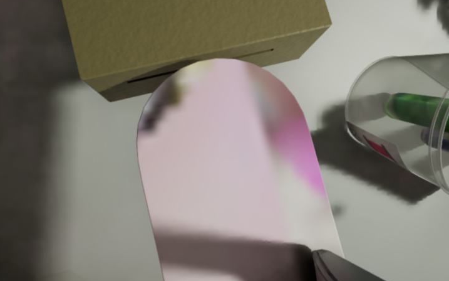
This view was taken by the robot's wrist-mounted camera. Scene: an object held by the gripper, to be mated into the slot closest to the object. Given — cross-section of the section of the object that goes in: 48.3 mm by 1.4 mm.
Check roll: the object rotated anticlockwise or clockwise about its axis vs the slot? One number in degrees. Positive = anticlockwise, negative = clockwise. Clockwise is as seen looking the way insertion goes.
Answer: 5
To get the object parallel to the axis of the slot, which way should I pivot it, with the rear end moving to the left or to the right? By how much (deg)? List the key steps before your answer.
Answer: Leading end at [202, 60]
50 mm back along its center line: [246, 236]
If it were straight, that would be at [249, 235]
The difference has a component of 2.9 px to the left
At about 3.71 px/mm, that's 2.9 / 3.71 = 0.8 mm
Its rear end leans asin(0.8 / 50) = 1° that way, so its leading end points to the right
Answer: right, 1°
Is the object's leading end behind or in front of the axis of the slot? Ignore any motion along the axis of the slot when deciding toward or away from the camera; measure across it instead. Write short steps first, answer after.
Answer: Leading end at [202, 60], slot at [202, 65]
Gap along the axis ≈ 2.8 mm
Pushed straight in, it lands at [199, 51]
Its miss has a component of 14.0 px toward the viewer
Scale that way ≈ 1.26 px/mm
Offset = 14.0 / 1.26 = 11.1 mm
Answer: in front
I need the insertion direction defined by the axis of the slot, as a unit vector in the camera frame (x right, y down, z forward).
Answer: [-0.26, -0.96, 0.07]
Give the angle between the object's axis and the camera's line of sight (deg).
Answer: 69°
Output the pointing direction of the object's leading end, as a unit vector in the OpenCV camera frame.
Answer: [-0.25, -0.97, 0.07]
